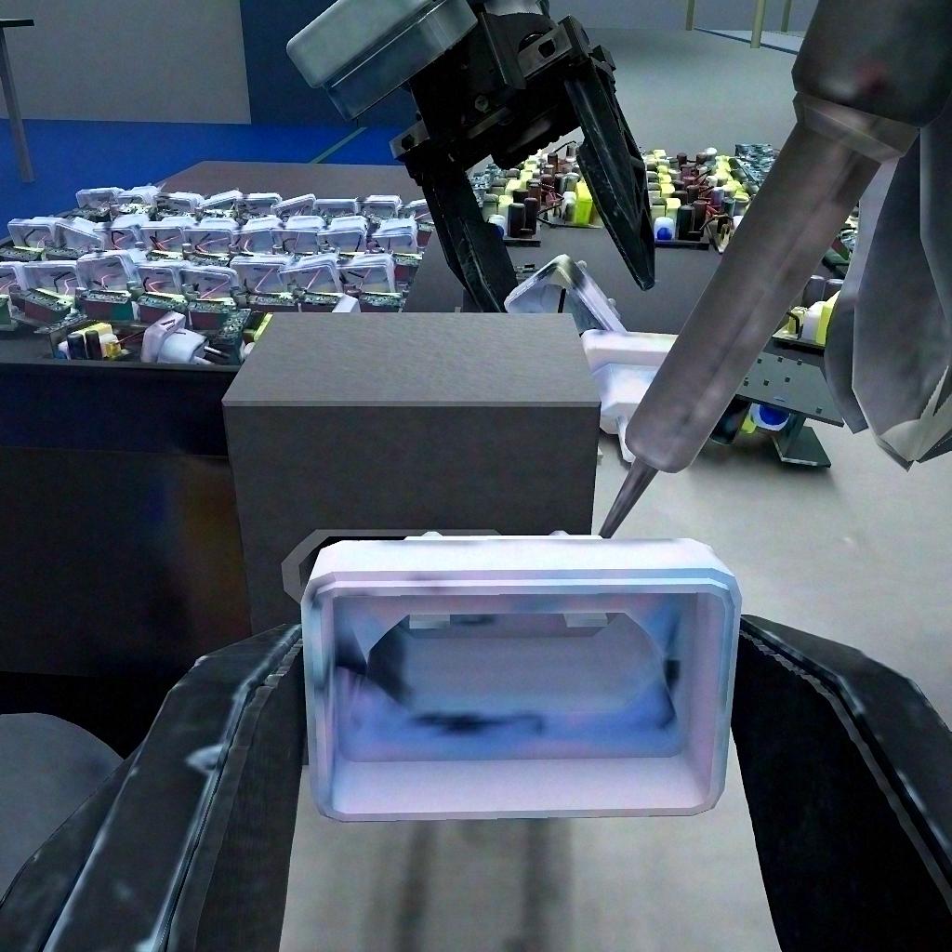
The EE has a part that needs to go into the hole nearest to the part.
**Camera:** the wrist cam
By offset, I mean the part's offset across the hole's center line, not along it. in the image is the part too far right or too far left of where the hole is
too far right
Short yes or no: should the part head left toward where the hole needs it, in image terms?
Yes
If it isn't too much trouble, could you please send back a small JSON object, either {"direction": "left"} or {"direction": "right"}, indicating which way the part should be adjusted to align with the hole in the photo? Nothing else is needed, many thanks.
{"direction": "left"}
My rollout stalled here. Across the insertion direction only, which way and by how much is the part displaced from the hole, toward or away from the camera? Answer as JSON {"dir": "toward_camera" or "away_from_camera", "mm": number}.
{"dir": "toward_camera", "mm": 16.4}
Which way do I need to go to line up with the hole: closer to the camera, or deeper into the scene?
Deeper into the scene.
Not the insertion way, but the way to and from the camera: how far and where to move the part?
16.4 mm farther from the camera
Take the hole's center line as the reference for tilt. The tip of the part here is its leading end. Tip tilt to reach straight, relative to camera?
12° toward the camera.
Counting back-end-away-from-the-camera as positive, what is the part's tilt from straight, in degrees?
-12 degrees
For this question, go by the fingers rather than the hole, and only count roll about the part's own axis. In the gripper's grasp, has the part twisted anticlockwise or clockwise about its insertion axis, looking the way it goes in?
Anticlockwise
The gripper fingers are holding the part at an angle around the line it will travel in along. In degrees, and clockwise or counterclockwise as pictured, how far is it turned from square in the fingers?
2 degrees, counterclockwise
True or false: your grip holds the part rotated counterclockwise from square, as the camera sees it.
True
